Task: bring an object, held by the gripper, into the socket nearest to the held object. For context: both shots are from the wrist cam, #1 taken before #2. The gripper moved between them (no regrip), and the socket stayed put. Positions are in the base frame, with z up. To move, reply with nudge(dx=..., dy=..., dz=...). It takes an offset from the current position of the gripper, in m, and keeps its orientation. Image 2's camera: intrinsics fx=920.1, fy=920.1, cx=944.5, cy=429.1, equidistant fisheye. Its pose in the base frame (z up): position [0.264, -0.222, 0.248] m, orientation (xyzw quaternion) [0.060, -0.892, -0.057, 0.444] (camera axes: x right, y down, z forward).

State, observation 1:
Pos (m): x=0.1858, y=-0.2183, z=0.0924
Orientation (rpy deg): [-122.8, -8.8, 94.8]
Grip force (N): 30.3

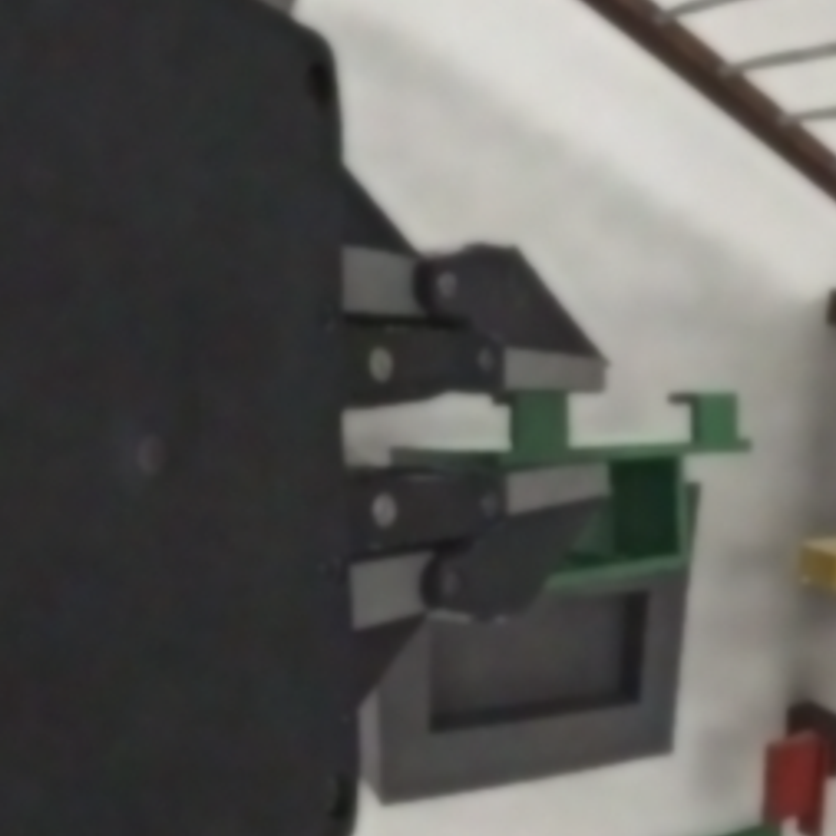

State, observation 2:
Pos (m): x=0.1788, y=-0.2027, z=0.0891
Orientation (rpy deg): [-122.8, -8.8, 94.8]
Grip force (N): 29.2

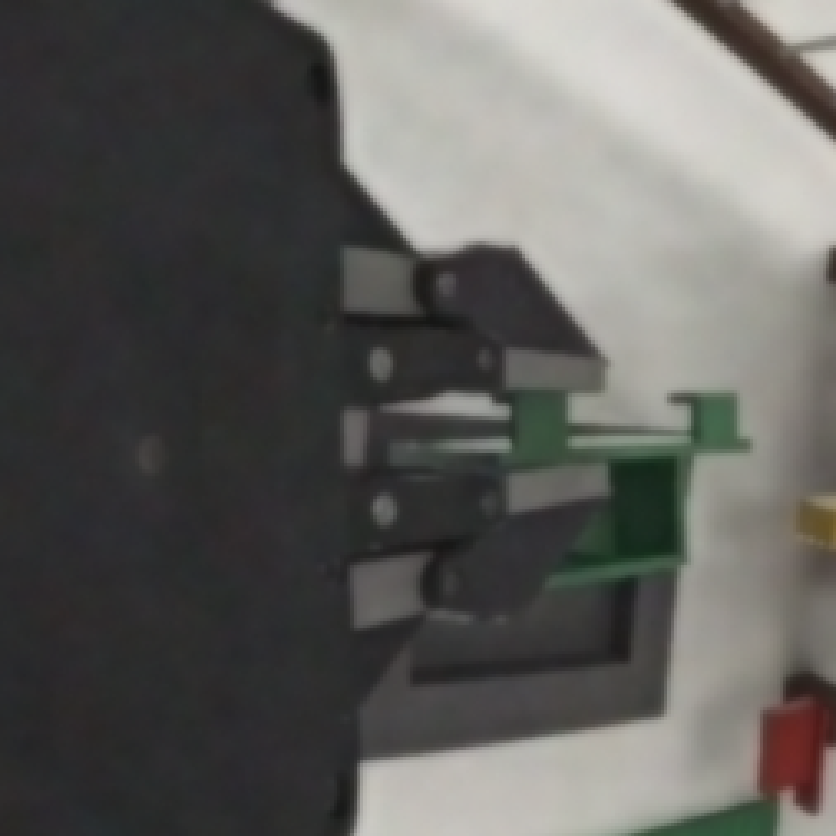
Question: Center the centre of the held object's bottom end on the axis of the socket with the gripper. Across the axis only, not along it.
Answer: nudge(dx=-0.0144, dy=0.0316, dz=0.0000)

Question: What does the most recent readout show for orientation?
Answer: [-122.8, -8.8, 94.8]

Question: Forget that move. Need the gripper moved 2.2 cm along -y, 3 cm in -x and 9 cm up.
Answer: nudge(dx=-0.0300, dy=-0.0220, dz=0.0900)

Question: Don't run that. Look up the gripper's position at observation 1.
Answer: x=0.1858, y=-0.2183, z=0.0924
